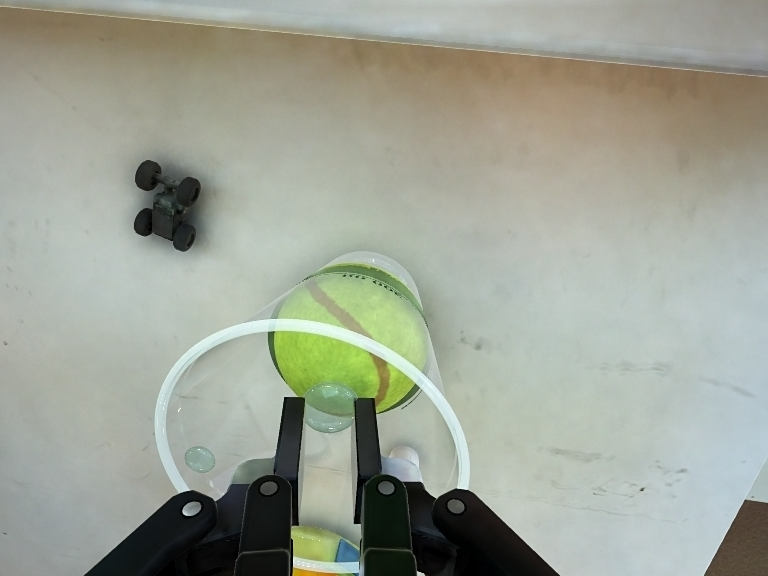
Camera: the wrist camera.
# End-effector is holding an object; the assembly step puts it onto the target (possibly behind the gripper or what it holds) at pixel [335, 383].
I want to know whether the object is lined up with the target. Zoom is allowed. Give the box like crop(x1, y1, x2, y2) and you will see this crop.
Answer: crop(280, 350, 380, 450)
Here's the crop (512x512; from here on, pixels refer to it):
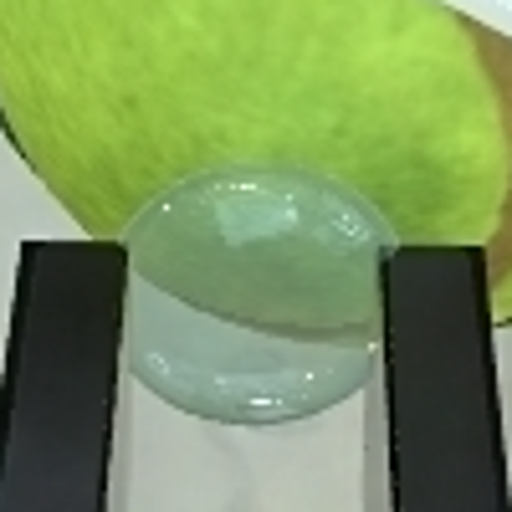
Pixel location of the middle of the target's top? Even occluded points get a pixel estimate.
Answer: (285, 174)
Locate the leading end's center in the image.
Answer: (257, 267)
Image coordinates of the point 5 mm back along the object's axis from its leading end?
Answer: (257, 314)
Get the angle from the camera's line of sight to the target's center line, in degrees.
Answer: 37.9 deg
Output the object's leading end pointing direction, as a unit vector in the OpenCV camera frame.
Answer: [-0.08, -0.42, 0.90]
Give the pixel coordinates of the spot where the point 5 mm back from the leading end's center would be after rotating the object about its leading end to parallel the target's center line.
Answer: (241, 314)
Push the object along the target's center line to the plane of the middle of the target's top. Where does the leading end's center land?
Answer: (282, 198)
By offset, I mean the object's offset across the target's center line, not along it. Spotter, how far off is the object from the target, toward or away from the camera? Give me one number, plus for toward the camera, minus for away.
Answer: -2.1 mm
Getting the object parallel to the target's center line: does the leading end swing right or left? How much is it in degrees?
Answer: Right, 11.7 deg
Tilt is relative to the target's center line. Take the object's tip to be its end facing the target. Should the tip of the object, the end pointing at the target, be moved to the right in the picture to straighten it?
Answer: Yes
